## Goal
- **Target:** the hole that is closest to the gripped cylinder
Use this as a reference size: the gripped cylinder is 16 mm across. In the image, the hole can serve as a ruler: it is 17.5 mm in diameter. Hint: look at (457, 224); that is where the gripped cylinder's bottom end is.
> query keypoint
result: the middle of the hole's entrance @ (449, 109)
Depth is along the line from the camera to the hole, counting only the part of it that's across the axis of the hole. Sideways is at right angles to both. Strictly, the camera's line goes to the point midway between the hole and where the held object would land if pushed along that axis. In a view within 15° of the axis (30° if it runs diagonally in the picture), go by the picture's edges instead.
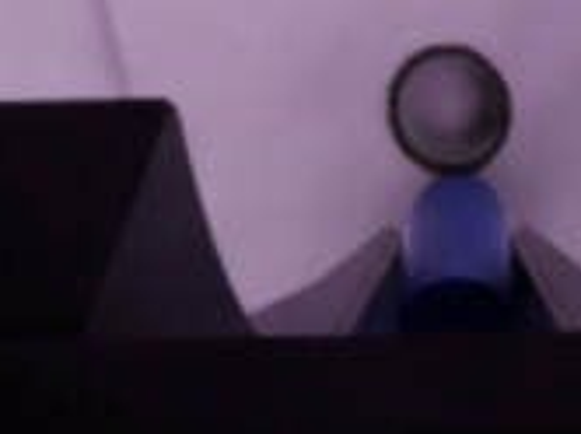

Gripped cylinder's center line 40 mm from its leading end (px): (458, 322)
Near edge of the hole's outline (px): (469, 60)
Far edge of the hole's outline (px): (428, 159)
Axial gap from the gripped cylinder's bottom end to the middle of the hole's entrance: 5 mm
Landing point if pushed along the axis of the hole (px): (461, 214)
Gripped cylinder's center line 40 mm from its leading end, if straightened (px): (418, 340)

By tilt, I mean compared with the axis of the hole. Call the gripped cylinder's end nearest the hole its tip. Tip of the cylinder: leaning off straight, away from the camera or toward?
Away

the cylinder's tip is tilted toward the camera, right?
no

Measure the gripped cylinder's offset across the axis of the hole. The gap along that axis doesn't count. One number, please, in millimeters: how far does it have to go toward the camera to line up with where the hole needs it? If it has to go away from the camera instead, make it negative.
+14 mm

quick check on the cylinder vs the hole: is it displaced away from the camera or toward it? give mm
away from the camera, 14 mm

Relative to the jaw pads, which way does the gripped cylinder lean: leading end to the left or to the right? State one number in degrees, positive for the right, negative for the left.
0

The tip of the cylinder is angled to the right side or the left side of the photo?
It is angled to the left side.

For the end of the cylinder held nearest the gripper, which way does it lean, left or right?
right
